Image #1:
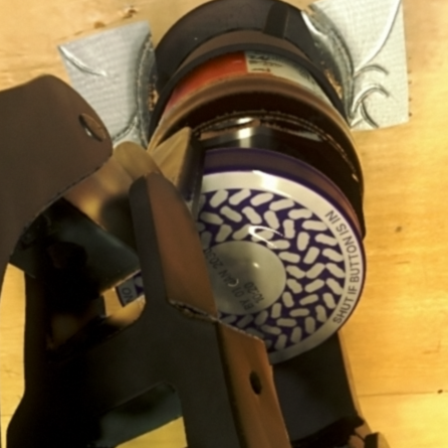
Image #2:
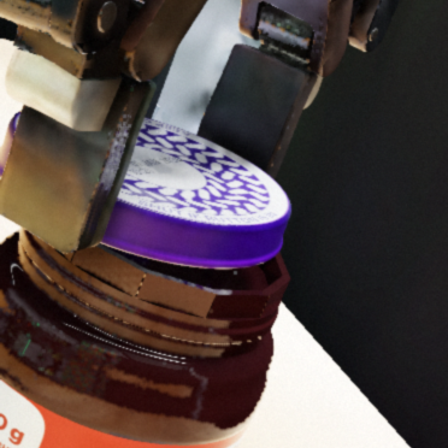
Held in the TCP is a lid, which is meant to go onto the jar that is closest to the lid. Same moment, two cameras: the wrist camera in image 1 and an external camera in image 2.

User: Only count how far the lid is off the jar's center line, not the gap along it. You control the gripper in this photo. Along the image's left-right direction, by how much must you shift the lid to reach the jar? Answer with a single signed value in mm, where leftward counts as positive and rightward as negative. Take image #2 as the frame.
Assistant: -8.0 mm
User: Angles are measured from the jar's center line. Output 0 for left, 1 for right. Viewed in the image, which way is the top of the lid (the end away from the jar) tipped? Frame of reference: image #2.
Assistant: 0
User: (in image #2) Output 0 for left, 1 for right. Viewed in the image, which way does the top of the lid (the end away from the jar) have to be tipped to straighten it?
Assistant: 1
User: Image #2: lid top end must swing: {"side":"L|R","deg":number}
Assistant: {"side":"R","deg":4}
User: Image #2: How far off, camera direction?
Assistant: 1.3 mm too far from the camera.
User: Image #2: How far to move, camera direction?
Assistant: 1.3 mm toward the camera.
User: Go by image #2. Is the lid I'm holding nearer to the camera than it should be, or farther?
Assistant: It's farther than it should be.
